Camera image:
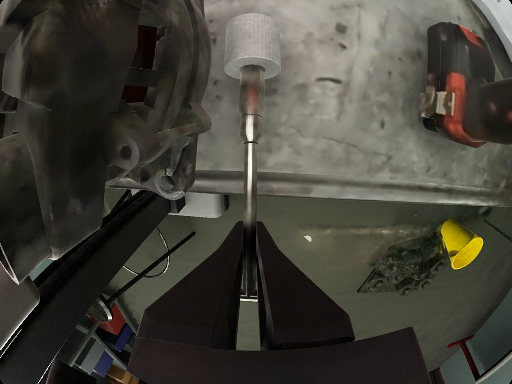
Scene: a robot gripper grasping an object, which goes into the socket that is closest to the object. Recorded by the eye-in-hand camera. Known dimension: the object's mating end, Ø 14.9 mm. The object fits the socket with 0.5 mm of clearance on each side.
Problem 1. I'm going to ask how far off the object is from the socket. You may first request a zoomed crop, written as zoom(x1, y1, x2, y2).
zoom(220, 30, 340, 150)
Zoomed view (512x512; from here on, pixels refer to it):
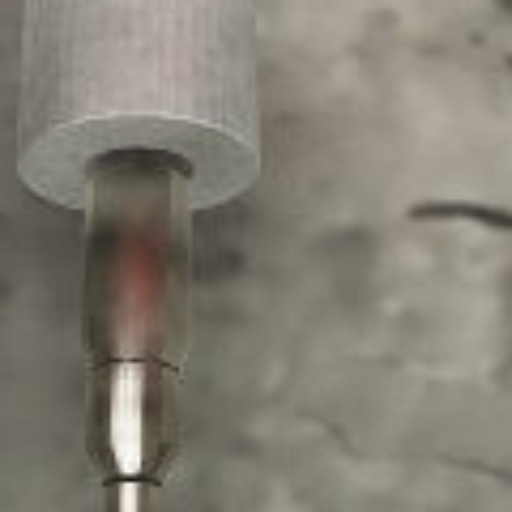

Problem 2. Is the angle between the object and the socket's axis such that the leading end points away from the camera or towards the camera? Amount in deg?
Away, 8°

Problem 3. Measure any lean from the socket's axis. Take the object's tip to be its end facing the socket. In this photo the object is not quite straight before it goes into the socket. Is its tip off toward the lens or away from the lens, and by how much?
Away from the lens, 8°

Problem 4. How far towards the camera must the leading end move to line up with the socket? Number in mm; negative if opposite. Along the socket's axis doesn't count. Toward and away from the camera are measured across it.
2.0
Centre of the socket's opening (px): (138, 171)
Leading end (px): (138, 186)
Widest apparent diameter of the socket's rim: 113 px
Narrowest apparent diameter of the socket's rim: 46 px
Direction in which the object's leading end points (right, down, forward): [0.01, -1.00, 0.03]
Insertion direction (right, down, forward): [0.00, -0.99, -0.11]
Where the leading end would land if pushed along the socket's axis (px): (138, 177)
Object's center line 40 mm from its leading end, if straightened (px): (137, 454)
